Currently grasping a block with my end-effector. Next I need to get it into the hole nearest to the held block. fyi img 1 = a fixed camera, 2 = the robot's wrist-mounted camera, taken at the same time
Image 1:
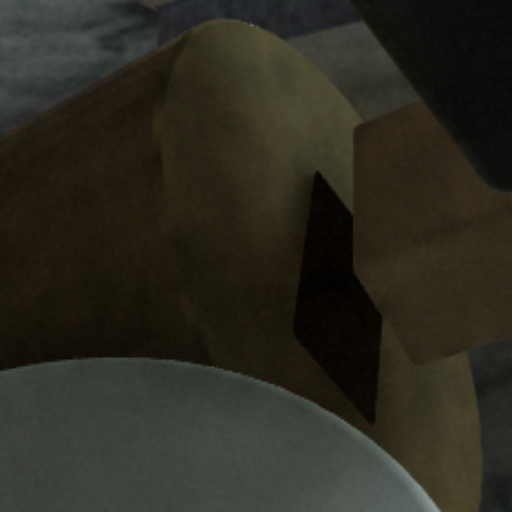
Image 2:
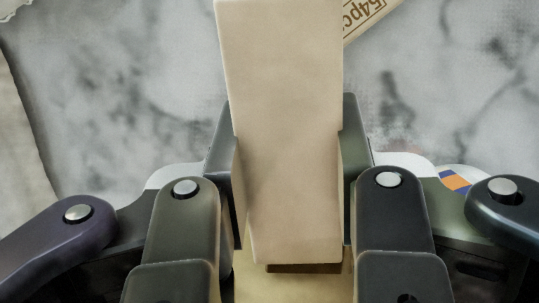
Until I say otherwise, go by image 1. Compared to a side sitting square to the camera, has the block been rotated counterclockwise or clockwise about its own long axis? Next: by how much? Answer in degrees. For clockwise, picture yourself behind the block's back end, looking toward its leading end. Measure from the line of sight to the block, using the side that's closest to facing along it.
counterclockwise, 35 deg

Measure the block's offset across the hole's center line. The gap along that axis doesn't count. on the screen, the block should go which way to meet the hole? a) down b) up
a

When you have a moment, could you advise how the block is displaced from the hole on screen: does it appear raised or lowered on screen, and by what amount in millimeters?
Raised, 3.3 mm

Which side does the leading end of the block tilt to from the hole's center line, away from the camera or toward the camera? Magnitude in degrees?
toward, 7 deg

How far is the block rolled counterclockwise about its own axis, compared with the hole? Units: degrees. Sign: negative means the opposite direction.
-1

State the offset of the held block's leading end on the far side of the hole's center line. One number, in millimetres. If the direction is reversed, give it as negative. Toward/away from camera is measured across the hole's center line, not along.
1.6

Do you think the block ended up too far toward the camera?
No
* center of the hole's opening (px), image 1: (343, 292)
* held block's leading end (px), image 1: (381, 243)
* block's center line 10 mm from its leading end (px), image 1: (473, 208)
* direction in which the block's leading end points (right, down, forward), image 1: [-0.85, 0.33, 0.41]
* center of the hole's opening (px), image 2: (307, 252)
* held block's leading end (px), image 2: (297, 246)
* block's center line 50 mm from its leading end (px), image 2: (286, 94)
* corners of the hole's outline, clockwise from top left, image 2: (266, 232), (347, 233), (352, 274), (265, 272)
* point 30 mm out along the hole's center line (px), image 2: (312, 181)
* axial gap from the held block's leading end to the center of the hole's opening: 5.2 mm
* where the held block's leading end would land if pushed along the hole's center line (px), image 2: (297, 257)
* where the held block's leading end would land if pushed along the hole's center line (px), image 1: (337, 261)
